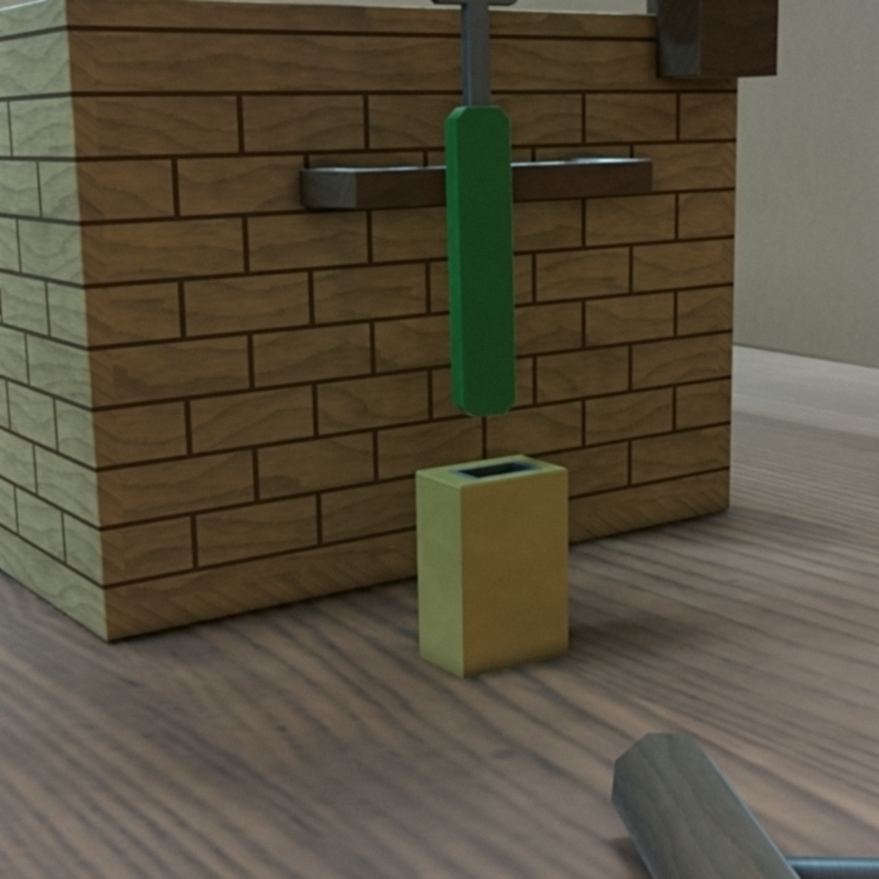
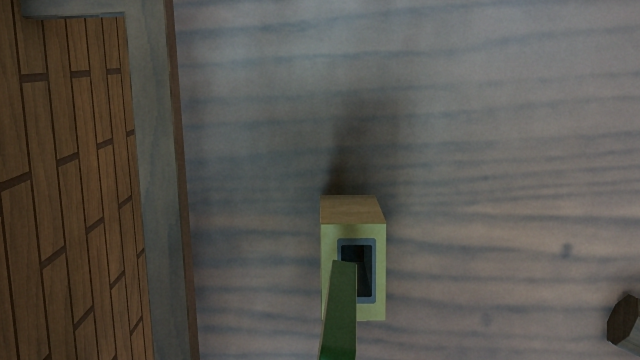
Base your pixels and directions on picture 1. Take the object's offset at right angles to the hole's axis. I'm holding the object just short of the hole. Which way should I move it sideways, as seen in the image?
Right.
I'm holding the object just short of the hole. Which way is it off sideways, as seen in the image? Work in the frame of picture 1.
Left.
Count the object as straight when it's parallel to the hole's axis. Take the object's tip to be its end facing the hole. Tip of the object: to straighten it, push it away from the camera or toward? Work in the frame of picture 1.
Away
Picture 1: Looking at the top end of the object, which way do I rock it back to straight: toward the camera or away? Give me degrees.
Toward the camera, 3°
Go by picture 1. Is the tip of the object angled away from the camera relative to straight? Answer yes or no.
no
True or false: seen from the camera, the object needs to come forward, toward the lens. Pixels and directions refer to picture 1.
True
